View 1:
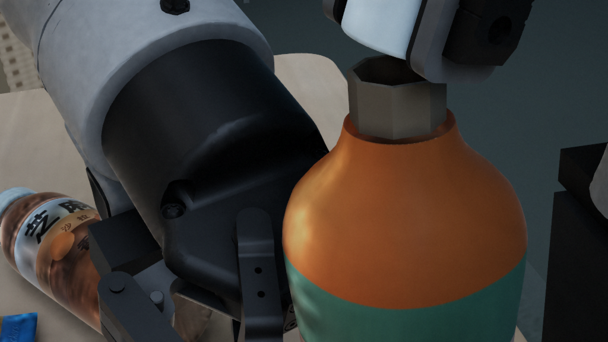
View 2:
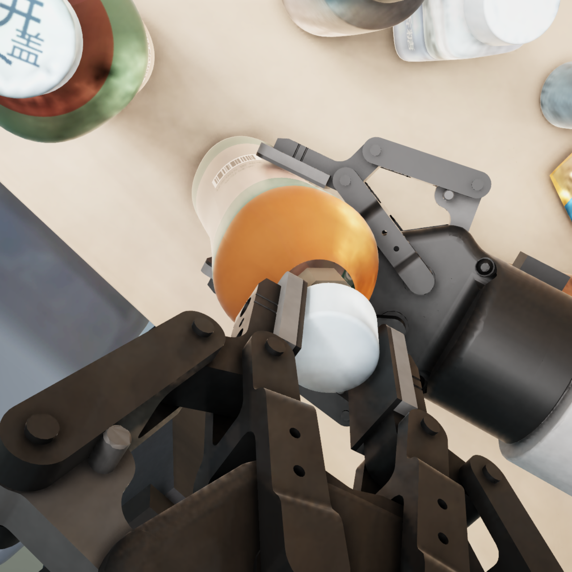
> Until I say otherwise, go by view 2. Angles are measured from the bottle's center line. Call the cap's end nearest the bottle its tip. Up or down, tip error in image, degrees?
Up 11°

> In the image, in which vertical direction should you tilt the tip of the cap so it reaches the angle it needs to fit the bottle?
Down

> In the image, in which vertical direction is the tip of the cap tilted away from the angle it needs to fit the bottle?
Up

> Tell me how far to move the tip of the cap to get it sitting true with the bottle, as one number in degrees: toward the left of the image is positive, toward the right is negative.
15°

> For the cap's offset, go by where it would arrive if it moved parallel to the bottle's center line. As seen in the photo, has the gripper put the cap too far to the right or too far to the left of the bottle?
It has put it too far to the left.

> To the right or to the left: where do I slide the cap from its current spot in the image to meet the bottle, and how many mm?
To the right, 1.0 mm
